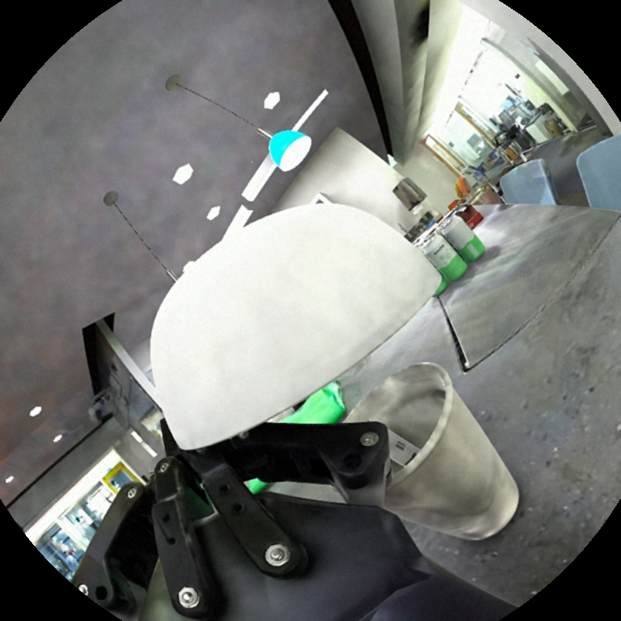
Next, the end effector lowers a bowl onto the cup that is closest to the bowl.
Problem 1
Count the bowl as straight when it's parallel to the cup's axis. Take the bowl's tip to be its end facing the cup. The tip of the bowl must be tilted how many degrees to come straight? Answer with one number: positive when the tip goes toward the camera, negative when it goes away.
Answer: -2°
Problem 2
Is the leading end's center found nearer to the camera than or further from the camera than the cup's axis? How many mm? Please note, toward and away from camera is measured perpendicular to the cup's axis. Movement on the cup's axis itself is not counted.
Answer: Further, 18 mm
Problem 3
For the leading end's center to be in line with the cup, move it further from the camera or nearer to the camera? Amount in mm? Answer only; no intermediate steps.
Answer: Nearer, 18 mm
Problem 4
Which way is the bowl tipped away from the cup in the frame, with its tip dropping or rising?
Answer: dropping
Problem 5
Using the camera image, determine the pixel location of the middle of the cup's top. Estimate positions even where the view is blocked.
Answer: [380, 422]
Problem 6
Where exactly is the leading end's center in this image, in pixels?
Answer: [308, 358]
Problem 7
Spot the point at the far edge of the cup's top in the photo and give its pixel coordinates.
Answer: [357, 403]
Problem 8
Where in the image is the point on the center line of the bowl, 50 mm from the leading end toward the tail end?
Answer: [262, 287]
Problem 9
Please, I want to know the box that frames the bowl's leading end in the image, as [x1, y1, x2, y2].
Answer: [180, 275, 442, 451]
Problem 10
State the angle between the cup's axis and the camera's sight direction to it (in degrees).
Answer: 60°
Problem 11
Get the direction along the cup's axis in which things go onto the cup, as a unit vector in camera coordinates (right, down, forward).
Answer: [0.73, 0.69, 0.01]
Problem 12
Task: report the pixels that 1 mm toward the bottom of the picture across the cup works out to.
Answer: 1.8
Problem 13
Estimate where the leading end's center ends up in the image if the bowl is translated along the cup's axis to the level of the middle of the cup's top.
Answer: [370, 413]
